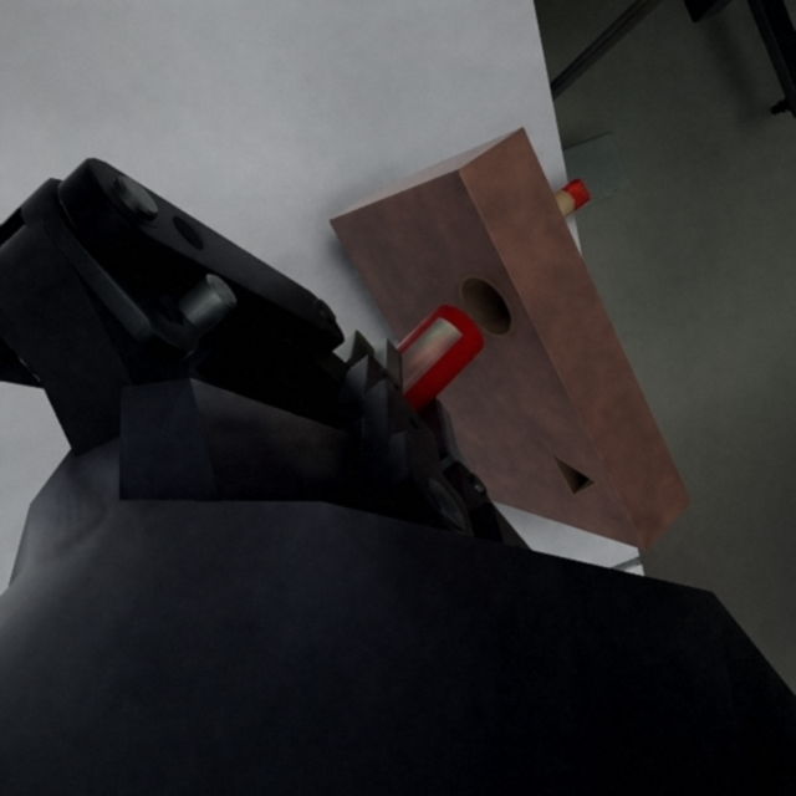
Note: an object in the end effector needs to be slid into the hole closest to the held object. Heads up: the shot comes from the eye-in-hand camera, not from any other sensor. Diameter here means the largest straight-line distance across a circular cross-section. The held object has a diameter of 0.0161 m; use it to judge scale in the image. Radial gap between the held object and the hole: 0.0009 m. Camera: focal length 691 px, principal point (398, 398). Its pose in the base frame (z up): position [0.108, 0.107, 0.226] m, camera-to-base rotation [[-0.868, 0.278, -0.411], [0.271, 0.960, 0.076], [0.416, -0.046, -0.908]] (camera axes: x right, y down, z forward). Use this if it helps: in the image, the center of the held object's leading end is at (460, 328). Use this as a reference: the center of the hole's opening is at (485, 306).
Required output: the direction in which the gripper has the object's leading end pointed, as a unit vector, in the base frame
[-0.90, -0.44, 0.00]
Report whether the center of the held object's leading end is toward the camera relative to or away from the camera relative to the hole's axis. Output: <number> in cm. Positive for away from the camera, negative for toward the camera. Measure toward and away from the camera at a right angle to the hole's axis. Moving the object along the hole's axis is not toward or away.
-0.2
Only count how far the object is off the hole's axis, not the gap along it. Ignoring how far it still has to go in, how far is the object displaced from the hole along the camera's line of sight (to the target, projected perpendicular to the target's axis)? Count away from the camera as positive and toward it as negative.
-2 mm
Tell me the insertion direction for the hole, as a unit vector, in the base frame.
[-0.94, -0.33, 0.00]
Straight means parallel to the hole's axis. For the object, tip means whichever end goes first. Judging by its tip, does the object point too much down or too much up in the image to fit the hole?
up
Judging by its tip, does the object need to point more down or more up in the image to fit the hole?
down
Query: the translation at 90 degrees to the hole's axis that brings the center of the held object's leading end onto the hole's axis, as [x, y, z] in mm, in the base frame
[-0.1, 0.2, -2.3]
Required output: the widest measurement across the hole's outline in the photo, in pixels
66 px
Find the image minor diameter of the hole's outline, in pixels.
35 px
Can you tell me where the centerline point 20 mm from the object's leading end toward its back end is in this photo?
(410, 378)
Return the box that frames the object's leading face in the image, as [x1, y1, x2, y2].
[436, 303, 484, 351]
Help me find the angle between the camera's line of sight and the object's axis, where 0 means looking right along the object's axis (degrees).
63°
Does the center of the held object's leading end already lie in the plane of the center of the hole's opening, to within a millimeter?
No
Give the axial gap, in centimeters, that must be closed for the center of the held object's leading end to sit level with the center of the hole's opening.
1.2 cm
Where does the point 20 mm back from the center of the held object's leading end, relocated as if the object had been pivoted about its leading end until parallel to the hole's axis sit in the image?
(404, 371)
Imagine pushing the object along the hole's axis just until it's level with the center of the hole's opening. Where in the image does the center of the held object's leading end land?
(490, 304)
